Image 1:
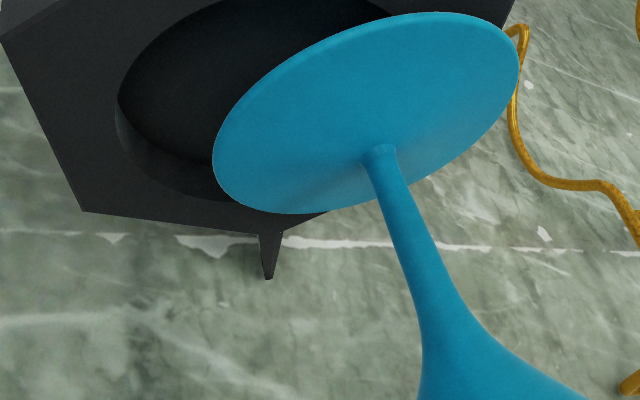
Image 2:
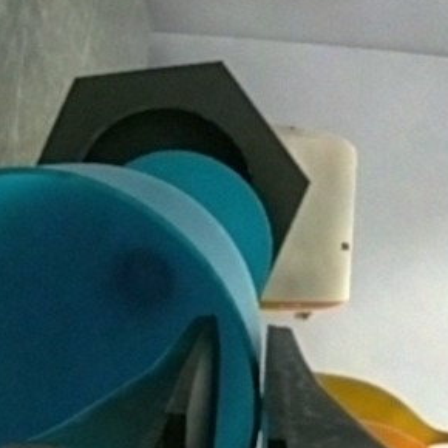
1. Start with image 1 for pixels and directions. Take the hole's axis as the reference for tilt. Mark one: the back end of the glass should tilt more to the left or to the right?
left
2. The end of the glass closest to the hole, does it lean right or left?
It leans left.
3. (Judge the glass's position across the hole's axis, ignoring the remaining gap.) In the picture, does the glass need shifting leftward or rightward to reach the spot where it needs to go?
It needs shifting leftward.
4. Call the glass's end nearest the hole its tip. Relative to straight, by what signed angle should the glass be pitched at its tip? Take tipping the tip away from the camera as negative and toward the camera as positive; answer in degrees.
-7°
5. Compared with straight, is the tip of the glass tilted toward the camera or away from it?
The tip is tilted 7° toward the camera.
